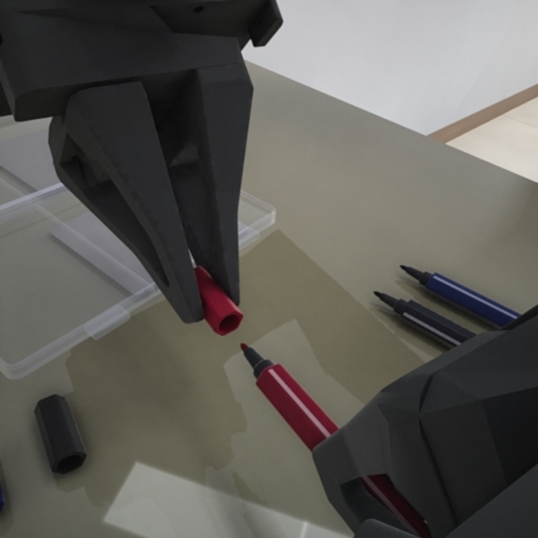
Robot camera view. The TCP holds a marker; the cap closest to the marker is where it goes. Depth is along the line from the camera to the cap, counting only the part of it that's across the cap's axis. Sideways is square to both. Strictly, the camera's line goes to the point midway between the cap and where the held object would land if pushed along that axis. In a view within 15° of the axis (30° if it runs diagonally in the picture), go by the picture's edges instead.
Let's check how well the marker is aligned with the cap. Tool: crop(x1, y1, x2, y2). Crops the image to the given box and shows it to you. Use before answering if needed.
crop(210, 270, 340, 400)
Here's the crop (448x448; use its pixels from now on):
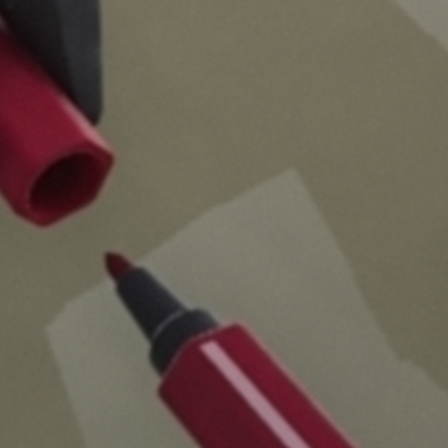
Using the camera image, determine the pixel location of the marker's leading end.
(106, 253)
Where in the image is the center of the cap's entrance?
(65, 185)
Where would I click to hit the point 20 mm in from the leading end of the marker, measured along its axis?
(222, 386)
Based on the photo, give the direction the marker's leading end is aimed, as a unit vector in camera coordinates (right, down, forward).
[-0.55, -0.49, 0.67]
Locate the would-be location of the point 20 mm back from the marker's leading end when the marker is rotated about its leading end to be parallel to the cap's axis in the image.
(221, 402)
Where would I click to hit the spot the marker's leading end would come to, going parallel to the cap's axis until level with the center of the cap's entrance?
(66, 201)
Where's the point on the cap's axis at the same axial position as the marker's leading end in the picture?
(105, 236)
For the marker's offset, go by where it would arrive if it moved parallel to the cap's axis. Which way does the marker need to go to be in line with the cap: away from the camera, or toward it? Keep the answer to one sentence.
It needs to go toward the camera.
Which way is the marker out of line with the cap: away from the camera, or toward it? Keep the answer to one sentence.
It is out of line away from the camera.
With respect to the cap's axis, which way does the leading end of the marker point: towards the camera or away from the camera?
away
